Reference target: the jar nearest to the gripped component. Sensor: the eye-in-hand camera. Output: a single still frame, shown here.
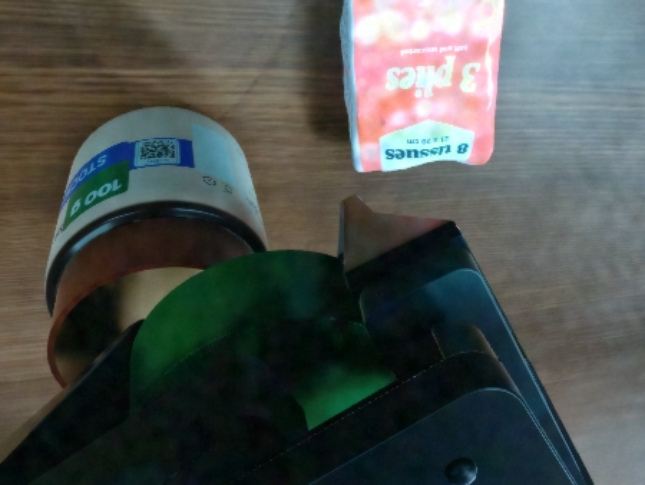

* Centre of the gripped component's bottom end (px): (266, 349)
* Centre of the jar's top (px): (164, 345)
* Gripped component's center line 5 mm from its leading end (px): (269, 365)
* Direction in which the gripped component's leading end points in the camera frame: [-0.24, -0.48, 0.84]
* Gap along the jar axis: 12.9 mm
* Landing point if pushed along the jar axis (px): (259, 312)

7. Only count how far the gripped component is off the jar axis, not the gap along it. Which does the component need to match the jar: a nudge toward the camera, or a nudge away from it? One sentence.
It needs a nudge away from the camera.

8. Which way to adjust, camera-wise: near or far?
Far.
